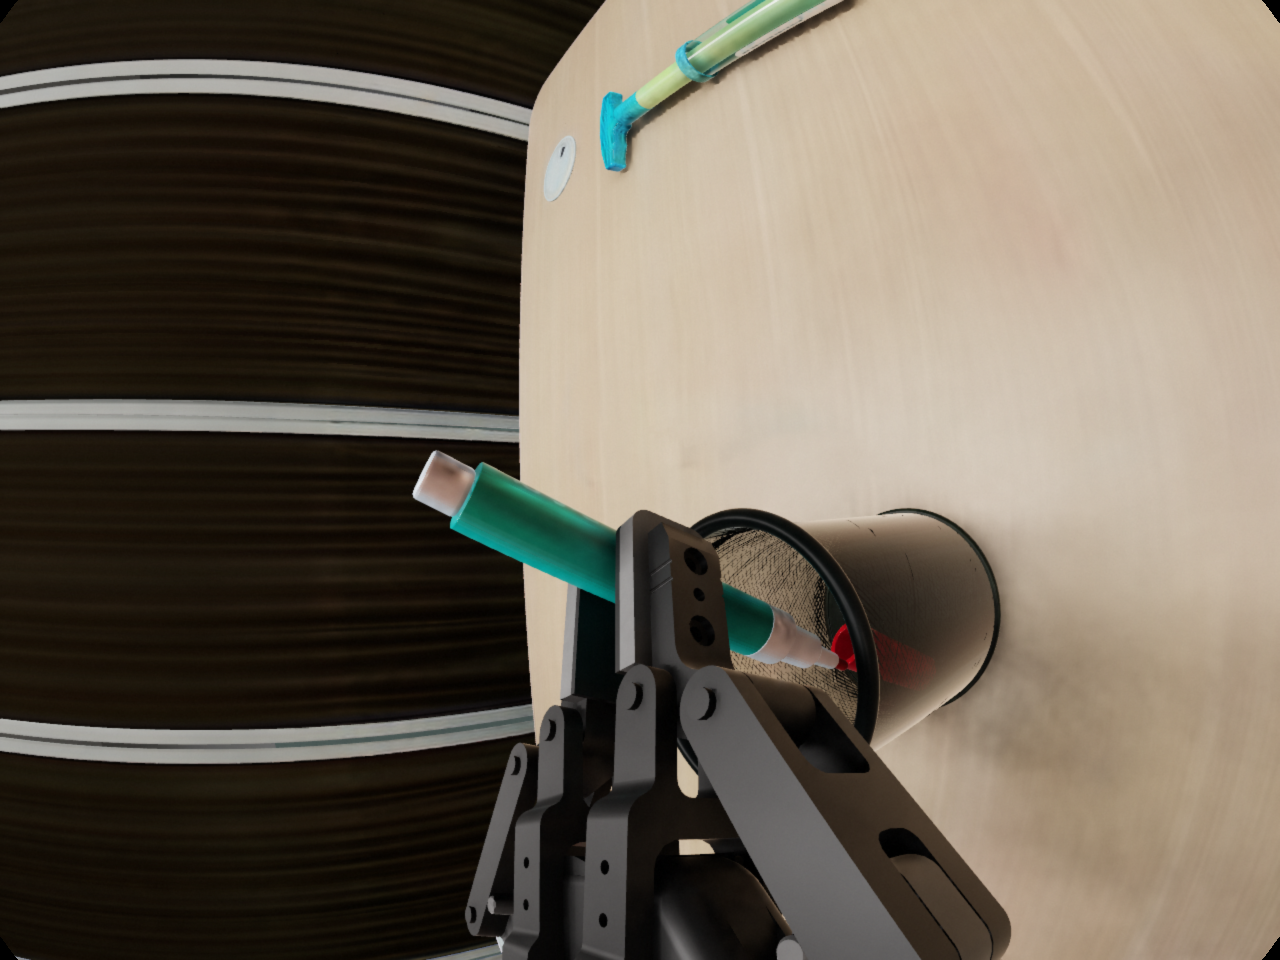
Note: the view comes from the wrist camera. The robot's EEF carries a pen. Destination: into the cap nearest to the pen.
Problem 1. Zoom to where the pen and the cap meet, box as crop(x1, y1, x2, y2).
crop(750, 570, 920, 740)
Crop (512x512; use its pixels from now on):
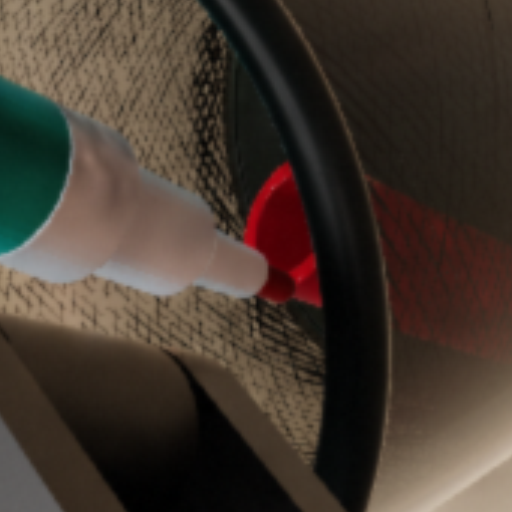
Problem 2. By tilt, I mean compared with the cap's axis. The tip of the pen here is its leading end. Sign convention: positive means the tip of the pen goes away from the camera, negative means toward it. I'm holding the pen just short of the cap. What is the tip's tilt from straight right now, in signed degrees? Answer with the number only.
11.1
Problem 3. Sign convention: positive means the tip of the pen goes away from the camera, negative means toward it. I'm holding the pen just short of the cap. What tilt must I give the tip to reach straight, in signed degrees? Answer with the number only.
-11.1
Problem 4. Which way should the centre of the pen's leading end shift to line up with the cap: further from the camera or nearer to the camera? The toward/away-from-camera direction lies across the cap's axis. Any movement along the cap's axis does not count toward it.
Further
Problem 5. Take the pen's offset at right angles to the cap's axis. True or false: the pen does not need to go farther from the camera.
False
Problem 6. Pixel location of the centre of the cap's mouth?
(290, 220)
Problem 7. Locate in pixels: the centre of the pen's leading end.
(288, 290)
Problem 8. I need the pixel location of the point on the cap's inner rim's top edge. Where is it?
(311, 170)
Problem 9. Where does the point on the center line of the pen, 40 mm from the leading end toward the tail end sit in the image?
(37, 187)
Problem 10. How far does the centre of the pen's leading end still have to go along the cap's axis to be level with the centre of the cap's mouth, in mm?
4.4 mm
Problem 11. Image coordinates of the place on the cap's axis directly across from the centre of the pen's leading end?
(263, 209)
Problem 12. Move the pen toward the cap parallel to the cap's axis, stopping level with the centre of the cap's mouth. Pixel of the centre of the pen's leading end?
(316, 301)
